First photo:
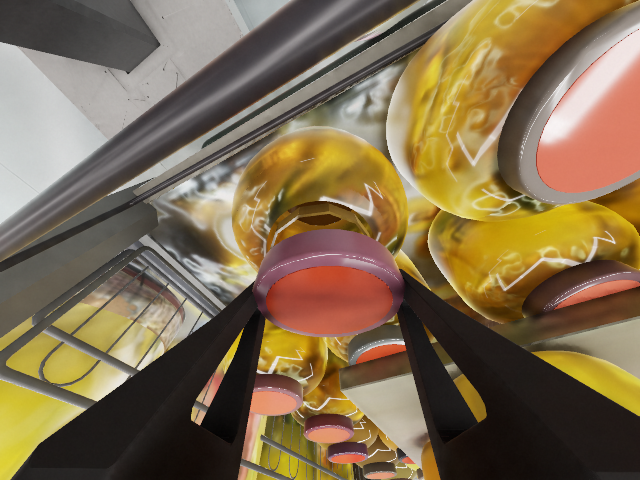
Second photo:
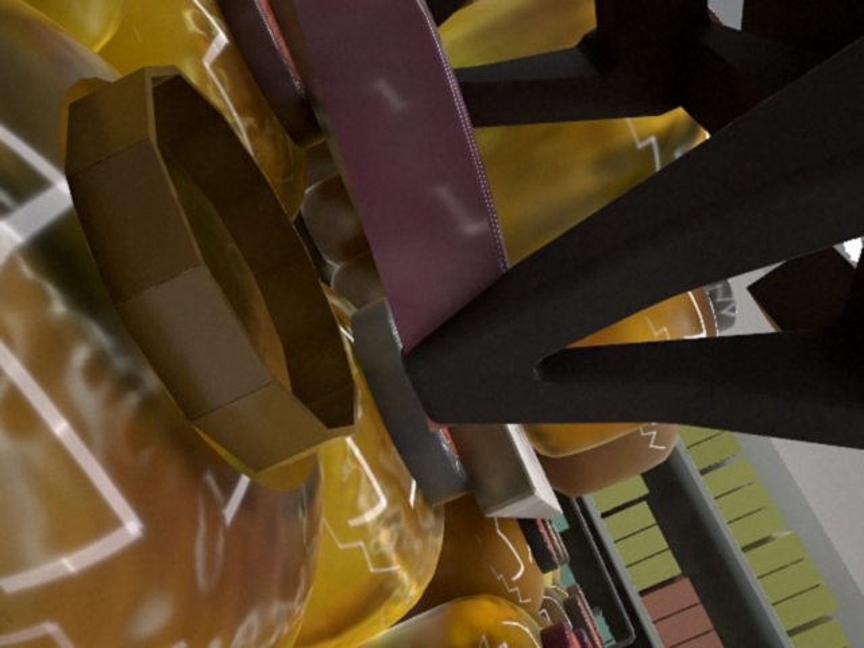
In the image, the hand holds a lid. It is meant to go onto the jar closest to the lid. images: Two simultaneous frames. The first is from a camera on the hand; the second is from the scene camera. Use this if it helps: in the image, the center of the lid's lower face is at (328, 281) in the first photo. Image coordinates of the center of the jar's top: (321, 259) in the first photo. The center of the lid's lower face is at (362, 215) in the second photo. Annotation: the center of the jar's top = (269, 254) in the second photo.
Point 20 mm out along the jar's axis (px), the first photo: (322, 283)
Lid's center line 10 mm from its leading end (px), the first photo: (328, 298)
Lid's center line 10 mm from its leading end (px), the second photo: (421, 197)
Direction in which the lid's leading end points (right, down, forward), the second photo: [-0.95, 0.30, -0.04]
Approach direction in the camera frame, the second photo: [-0.91, 0.42, 0.06]
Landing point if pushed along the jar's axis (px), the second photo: (277, 256)
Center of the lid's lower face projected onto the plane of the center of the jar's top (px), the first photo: (326, 263)

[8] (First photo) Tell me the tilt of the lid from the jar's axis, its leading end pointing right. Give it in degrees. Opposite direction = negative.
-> 1

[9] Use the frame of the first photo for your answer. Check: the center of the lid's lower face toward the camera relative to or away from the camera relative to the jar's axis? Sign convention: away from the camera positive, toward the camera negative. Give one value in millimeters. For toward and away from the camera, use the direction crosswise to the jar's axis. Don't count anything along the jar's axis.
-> 3.3

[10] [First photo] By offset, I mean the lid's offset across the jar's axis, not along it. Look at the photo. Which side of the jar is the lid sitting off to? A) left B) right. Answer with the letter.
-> B

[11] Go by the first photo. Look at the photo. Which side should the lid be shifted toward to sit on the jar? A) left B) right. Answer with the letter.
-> A

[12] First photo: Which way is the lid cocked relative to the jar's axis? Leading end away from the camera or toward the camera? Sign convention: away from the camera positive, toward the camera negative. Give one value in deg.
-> -10

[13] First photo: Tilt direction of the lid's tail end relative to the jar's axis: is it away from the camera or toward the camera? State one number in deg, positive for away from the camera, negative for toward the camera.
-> 10

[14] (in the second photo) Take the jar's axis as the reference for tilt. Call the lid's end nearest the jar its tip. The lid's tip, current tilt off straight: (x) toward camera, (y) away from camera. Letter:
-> x

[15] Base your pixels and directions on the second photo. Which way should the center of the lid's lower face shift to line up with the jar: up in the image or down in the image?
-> Up

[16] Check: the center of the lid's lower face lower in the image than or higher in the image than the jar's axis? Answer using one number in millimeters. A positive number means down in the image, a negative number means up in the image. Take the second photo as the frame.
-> 0.9
